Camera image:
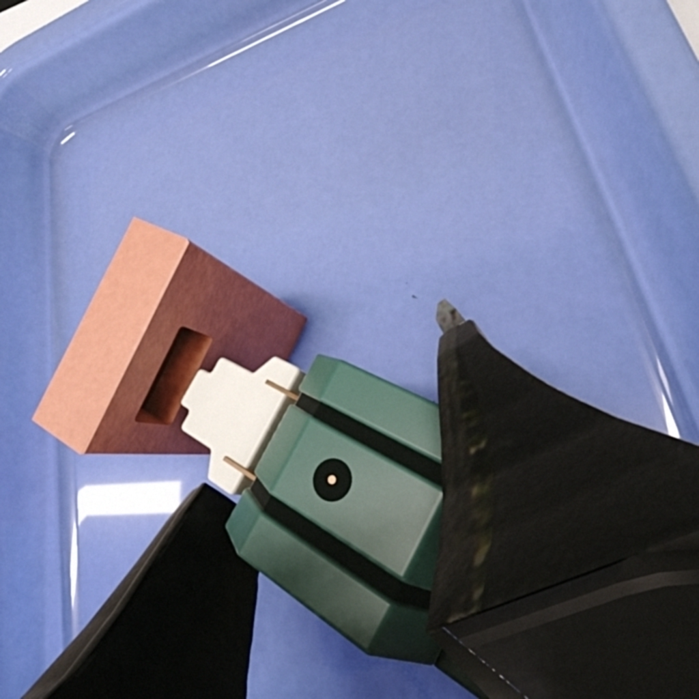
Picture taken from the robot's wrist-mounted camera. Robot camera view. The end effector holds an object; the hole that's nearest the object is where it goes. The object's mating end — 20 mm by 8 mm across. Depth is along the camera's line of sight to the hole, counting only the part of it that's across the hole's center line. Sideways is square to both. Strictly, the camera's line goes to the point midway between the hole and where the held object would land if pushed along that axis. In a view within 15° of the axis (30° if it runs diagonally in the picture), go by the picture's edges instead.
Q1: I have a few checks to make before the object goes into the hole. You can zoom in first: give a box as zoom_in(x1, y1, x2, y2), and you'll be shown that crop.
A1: zoom_in(60, 240, 430, 610)
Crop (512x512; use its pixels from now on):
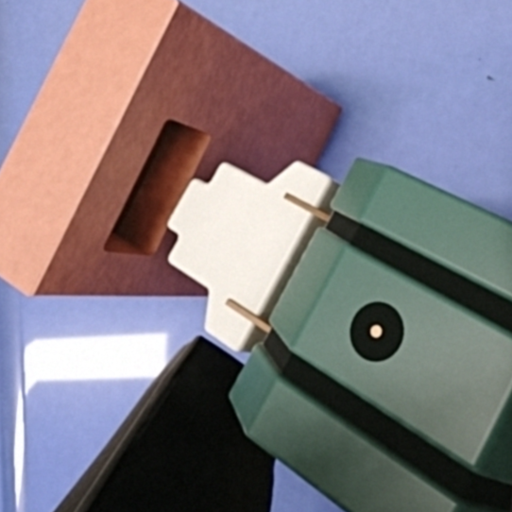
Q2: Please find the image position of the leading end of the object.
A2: (191, 205)
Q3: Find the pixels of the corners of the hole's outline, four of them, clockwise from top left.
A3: (167, 117), (212, 135), (153, 255), (101, 251)
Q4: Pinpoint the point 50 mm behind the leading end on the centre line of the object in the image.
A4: (415, 337)
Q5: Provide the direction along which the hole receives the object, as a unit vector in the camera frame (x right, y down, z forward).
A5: [-0.85, -0.38, 0.38]
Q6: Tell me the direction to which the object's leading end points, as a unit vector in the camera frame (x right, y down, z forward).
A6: [-0.82, -0.36, 0.45]
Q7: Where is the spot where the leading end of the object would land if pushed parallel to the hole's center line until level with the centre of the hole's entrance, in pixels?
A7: (168, 192)
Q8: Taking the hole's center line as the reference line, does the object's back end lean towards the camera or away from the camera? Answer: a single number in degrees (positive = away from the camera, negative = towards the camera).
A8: -5
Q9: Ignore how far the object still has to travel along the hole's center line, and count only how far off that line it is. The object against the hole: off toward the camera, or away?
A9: away
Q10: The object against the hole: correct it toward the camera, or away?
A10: toward the camera
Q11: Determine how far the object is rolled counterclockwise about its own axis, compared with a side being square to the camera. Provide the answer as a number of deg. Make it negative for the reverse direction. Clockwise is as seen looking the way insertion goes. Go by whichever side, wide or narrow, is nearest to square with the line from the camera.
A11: 6
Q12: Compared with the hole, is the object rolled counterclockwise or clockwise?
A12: clockwise
